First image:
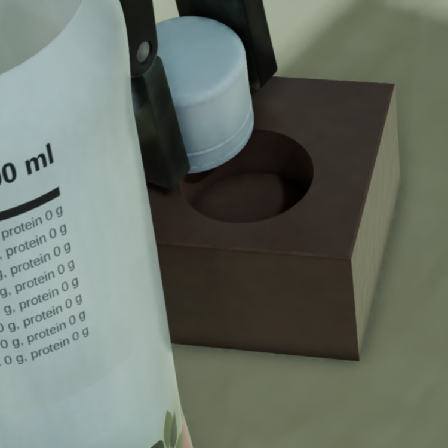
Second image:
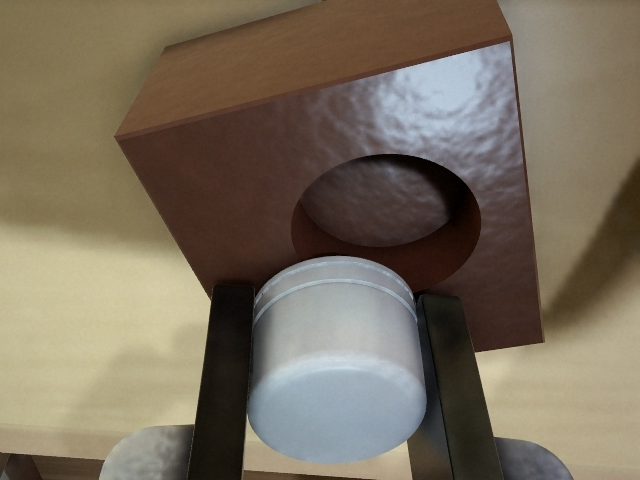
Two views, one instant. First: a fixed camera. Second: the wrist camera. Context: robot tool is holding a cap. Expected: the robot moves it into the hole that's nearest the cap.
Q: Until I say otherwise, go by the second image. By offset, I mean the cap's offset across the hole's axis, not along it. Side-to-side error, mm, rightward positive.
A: -9.2 mm
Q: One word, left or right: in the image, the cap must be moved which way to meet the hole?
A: right
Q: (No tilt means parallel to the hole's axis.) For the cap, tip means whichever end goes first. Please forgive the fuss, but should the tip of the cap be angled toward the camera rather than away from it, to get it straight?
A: Yes
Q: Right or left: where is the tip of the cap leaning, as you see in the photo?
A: left
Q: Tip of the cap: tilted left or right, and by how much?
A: Left by 5°
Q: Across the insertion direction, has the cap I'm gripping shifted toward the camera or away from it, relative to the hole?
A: It has shifted away from the camera.
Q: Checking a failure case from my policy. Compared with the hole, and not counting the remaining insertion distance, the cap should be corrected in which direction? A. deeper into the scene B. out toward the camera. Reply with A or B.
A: B
